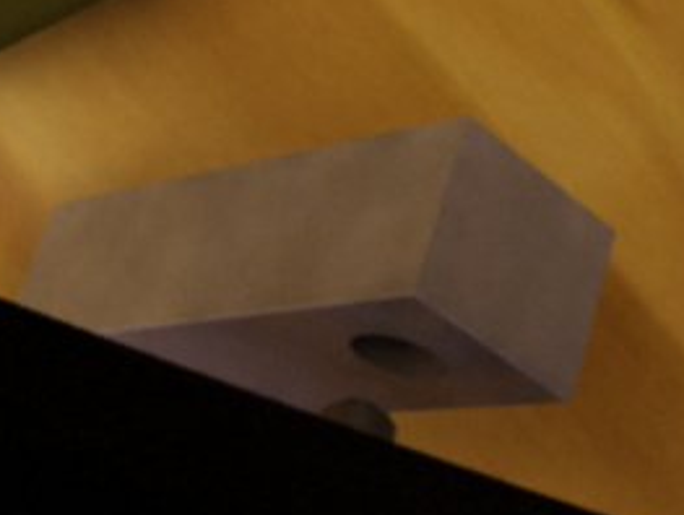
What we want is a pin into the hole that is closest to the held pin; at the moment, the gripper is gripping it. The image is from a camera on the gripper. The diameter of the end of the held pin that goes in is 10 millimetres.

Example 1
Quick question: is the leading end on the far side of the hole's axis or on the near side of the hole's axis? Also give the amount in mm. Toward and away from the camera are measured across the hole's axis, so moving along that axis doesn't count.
2.6 mm to the far side
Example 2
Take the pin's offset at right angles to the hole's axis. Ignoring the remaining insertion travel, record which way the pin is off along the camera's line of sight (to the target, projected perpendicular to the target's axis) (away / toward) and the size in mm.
Away, 2.6 mm
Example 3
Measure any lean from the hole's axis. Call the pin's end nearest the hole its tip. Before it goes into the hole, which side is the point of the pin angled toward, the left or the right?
It's angled toward the left.
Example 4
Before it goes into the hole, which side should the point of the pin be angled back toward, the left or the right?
It should be angled back toward the right.
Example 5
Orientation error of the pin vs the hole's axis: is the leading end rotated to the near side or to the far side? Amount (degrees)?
15.2° to the far side
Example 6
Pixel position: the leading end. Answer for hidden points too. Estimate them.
[359, 415]
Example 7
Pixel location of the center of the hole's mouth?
[399, 357]
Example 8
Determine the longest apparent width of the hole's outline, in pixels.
102
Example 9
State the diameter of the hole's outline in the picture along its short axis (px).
35
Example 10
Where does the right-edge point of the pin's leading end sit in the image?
[398, 425]
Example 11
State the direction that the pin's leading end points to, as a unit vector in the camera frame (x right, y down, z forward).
[0.22, -0.77, 0.60]
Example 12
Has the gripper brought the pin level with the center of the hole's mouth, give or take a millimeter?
No
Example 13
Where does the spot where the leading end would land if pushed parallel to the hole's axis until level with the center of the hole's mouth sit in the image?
[377, 358]
